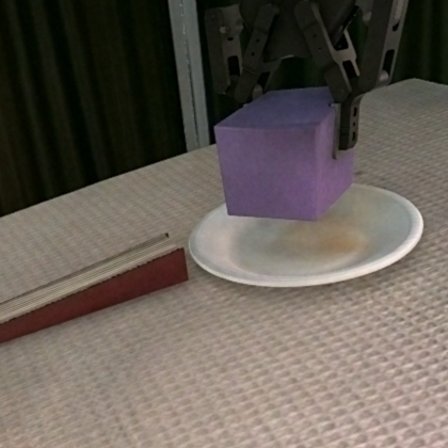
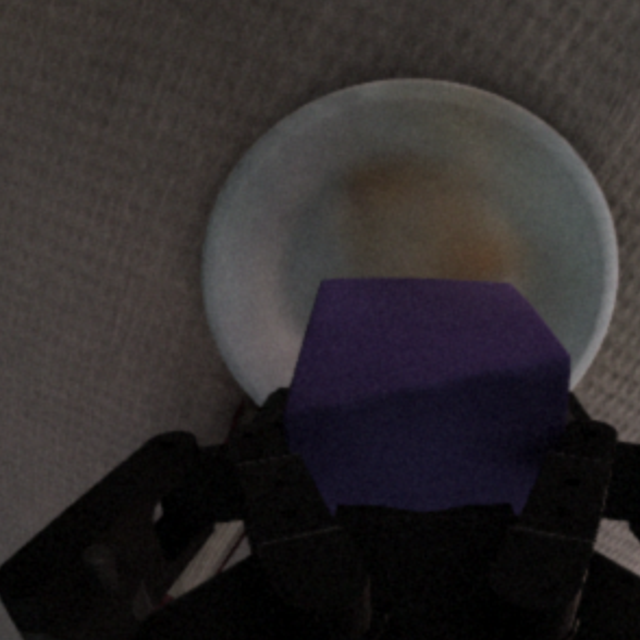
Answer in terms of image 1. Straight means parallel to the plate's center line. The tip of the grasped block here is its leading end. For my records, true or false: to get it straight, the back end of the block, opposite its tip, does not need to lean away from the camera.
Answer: False

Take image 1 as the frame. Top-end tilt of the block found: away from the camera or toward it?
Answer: The top end is tilted 2° toward the camera.

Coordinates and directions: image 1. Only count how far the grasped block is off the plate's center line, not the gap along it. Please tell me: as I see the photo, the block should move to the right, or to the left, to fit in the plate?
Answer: To the right

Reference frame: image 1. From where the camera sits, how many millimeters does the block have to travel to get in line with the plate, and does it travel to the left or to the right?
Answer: 3.4 mm, to the right

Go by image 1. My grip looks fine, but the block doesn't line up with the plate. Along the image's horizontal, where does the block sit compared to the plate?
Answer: To the left of it.

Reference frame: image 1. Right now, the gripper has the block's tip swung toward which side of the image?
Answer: Right

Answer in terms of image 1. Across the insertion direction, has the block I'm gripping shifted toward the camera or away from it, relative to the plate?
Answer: It has shifted toward the camera.
